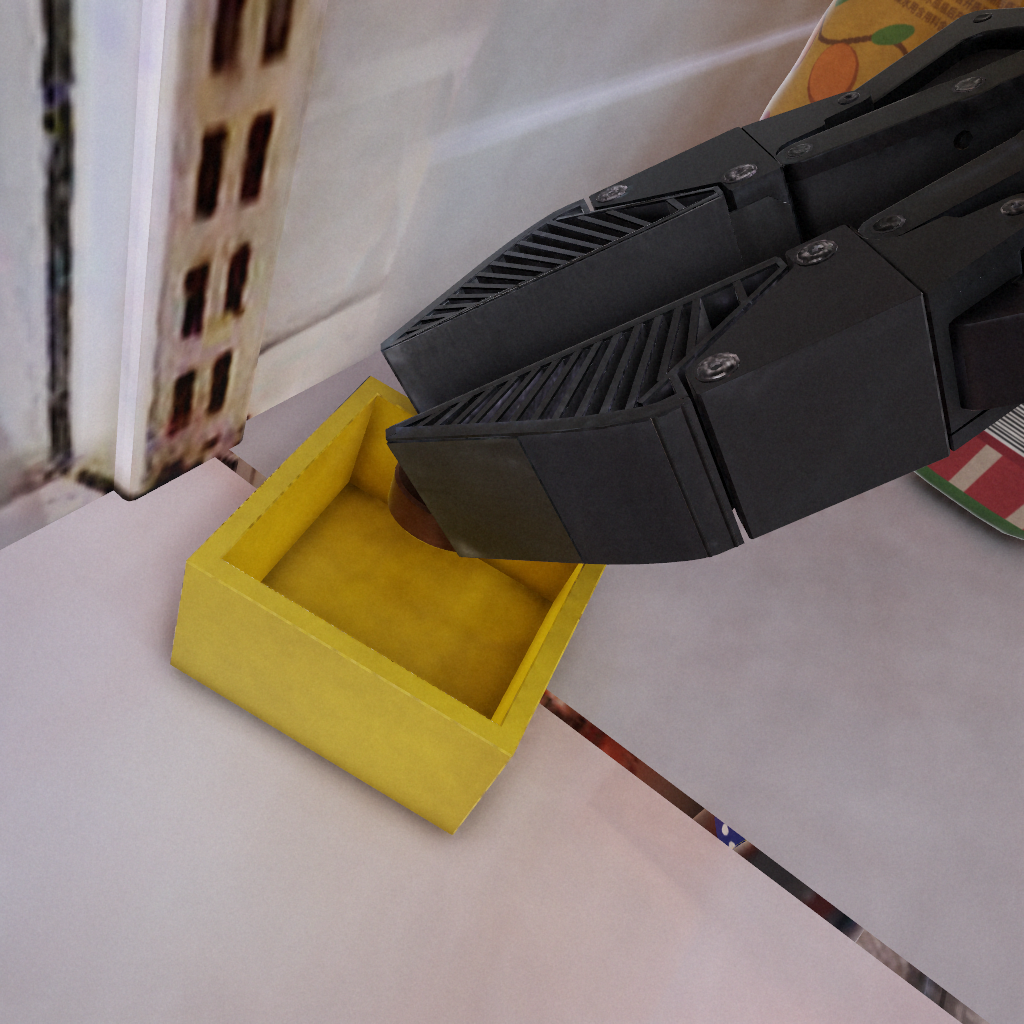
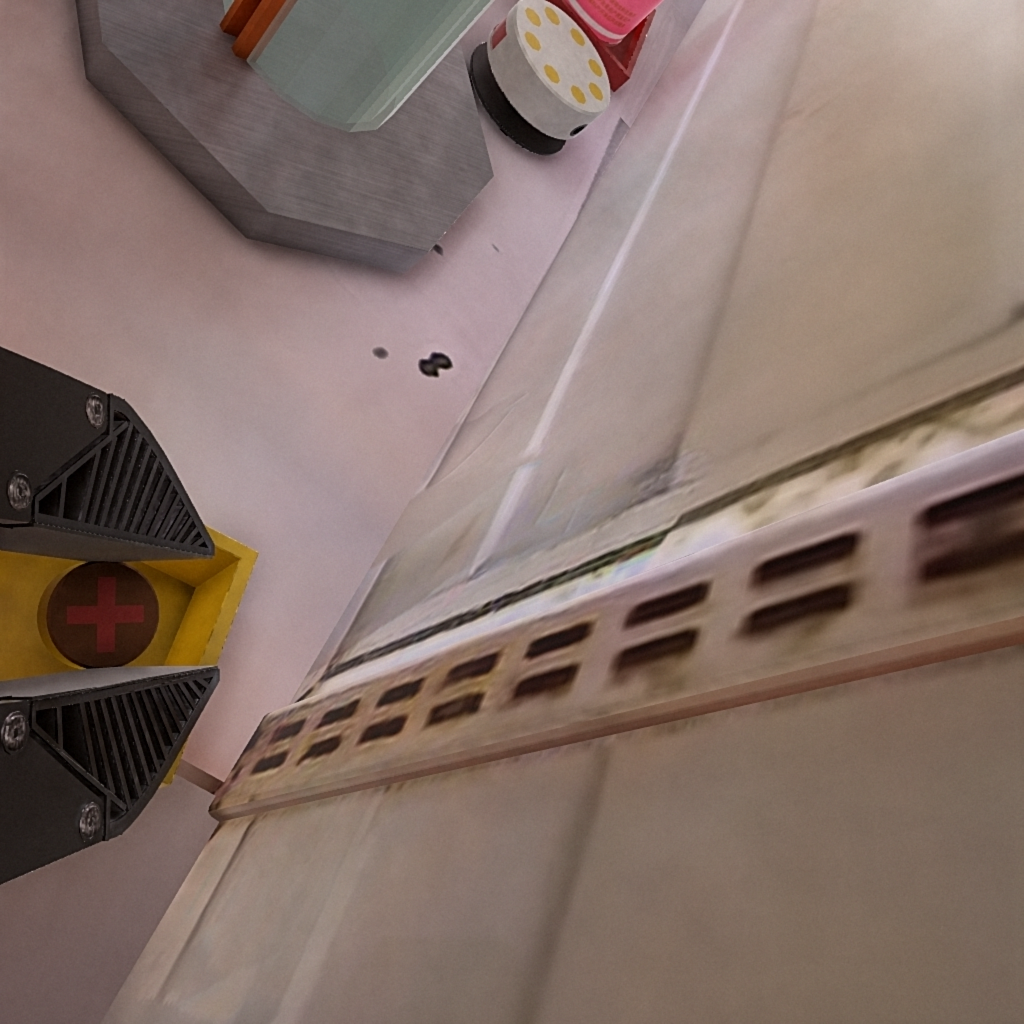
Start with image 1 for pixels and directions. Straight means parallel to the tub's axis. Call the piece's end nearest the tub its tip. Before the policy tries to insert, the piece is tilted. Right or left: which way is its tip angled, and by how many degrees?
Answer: Right, 6 degrees
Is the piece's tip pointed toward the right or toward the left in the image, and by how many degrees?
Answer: Toward the right, 6°
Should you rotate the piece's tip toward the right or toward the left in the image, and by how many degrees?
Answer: Toward the left, 6°
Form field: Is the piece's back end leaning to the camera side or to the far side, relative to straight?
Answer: The back end leans 12° to the far side.
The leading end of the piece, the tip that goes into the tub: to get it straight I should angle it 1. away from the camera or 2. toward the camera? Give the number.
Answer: 1
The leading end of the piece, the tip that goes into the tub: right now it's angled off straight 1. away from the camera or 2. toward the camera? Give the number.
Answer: 2
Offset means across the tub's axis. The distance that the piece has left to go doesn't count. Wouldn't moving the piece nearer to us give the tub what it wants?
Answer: Yes
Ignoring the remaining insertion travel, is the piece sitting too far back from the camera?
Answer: Yes.
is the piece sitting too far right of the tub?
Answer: yes
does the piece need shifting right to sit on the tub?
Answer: no
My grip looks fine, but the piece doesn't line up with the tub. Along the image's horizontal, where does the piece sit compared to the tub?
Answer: To the right of it.
